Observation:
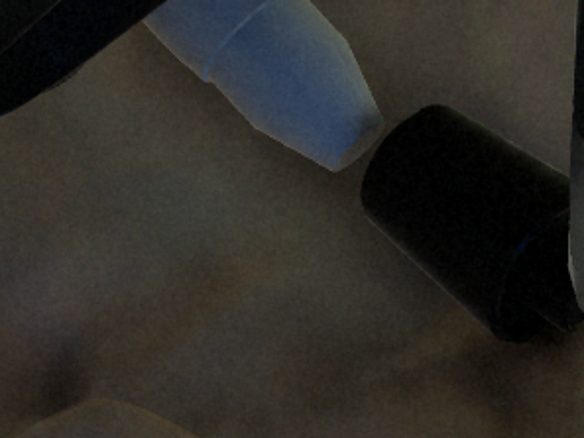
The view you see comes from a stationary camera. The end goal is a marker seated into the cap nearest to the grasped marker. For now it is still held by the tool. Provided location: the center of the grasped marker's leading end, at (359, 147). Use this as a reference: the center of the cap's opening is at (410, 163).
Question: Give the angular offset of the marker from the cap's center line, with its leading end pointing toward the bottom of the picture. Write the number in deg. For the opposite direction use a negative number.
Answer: 10
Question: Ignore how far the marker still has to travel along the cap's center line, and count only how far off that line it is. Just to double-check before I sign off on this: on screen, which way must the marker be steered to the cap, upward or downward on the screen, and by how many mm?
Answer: Upward, 2.1 mm
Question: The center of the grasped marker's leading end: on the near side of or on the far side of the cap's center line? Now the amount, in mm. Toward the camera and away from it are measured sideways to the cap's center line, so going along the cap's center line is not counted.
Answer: near side, 1.0 mm
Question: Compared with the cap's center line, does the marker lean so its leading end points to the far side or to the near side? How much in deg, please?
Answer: far side, 20°
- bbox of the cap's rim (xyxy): [362, 107, 456, 218]
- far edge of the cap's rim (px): (435, 182)
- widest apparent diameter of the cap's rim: 129 px
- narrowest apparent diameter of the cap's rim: 65 px
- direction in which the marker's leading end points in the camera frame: [0.67, 0.73, -0.13]
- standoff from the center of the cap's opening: 6.0 mm
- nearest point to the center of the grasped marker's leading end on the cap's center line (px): (373, 135)
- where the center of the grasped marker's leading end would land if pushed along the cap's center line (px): (395, 175)
